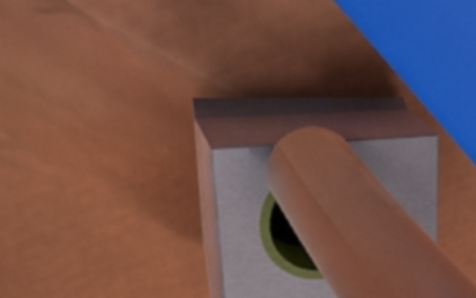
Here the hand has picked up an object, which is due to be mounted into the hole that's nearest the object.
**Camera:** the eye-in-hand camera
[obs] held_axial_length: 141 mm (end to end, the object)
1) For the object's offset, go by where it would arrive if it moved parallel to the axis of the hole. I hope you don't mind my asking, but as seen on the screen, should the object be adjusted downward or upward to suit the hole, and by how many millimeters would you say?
Downward, 15 mm

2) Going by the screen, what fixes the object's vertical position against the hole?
Bring it lower

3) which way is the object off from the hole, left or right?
left
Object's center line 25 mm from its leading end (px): (342, 209)
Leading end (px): (308, 166)
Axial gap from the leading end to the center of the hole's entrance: 7 mm

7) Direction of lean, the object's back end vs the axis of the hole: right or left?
Right

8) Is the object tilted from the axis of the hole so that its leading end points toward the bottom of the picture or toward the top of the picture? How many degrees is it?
3° up

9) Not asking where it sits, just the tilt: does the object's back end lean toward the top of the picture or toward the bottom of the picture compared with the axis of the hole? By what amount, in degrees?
3° down
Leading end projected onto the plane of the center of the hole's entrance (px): (301, 157)
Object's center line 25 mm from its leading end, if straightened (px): (337, 204)
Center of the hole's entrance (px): (323, 220)
